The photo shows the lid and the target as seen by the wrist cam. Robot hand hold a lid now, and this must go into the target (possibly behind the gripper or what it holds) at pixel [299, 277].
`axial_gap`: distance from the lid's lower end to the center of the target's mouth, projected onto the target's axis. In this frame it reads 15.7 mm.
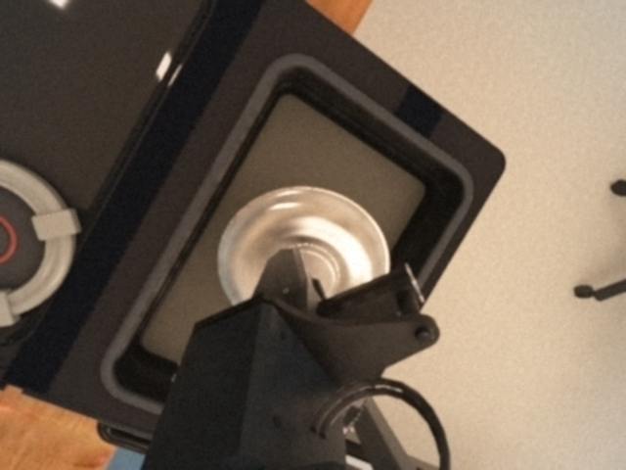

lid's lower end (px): (303, 268)
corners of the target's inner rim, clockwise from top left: (288, 51), (475, 184), (309, 462), (99, 383)
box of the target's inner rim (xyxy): [99, 51, 475, 462]
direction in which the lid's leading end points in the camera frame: [0.02, -0.40, 0.91]
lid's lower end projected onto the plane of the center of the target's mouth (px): (298, 262)
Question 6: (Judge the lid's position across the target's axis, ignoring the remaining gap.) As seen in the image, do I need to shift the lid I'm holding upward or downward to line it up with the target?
downward
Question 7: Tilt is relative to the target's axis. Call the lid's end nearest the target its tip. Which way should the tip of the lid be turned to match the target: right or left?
Left
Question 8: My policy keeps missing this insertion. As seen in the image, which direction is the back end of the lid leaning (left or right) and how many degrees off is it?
Left, 12 degrees
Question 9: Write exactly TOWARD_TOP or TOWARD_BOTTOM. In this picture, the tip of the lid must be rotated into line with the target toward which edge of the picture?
TOWARD_BOTTOM
